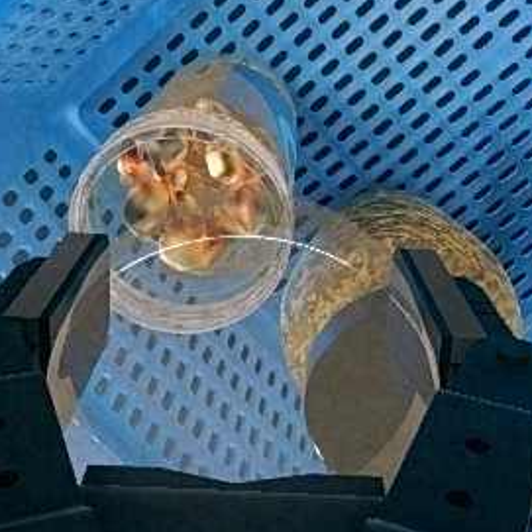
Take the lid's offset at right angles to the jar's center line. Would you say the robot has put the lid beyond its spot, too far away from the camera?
No

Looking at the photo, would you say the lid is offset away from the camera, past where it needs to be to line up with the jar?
No

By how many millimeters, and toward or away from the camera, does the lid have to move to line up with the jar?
14.6 mm away from the camera.

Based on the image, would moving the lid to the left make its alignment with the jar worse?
No

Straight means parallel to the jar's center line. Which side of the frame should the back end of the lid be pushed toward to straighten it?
Left

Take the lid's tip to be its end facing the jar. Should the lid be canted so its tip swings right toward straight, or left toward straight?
Right

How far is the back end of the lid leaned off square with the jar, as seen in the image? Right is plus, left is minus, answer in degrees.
3°
